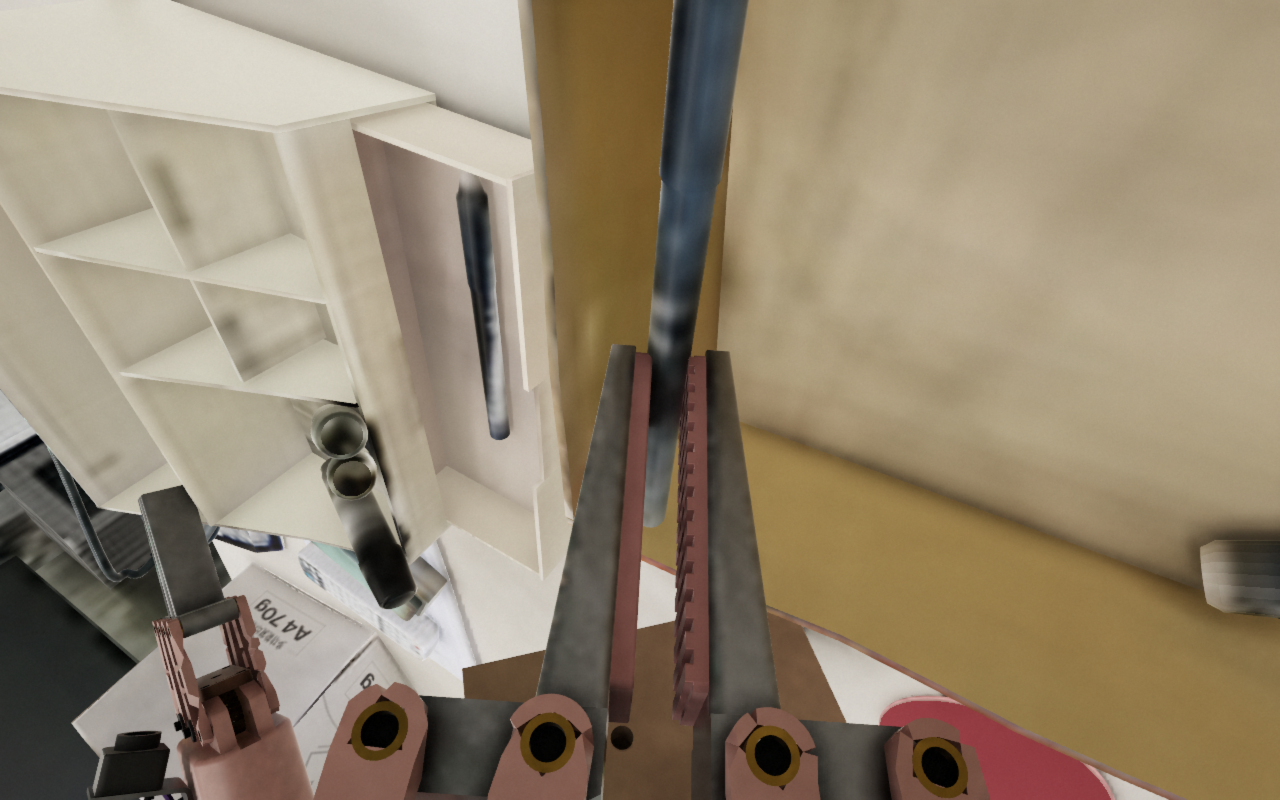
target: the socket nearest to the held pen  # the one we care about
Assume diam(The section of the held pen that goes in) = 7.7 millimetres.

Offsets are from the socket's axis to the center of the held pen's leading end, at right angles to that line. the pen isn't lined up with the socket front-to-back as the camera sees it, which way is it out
back, away from the camera

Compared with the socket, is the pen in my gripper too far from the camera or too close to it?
It's too far from the camera.

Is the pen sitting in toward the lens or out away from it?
out

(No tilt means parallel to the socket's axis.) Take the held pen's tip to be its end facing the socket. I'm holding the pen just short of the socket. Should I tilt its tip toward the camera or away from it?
Toward the camera.

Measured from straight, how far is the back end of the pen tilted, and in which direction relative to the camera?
6°, toward the camera

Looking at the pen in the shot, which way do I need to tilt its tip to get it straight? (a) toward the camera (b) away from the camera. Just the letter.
a
